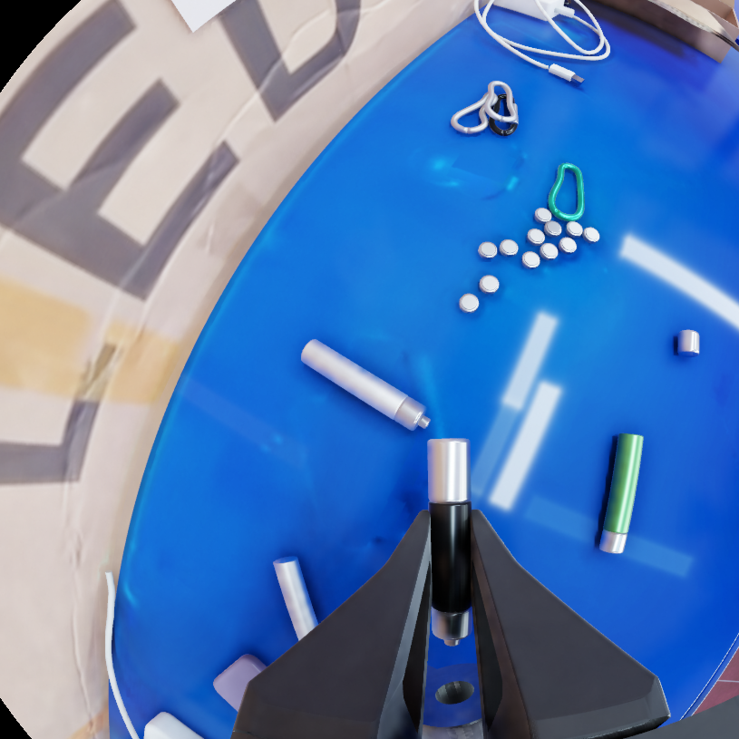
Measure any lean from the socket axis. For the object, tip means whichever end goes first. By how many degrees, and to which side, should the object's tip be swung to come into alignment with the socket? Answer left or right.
12 degrees, right
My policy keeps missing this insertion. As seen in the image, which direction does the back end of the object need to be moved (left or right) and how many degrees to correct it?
Left, 12 degrees
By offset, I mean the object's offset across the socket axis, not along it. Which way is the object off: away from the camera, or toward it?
toward
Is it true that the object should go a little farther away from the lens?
Yes
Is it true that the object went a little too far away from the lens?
No
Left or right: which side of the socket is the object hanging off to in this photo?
right
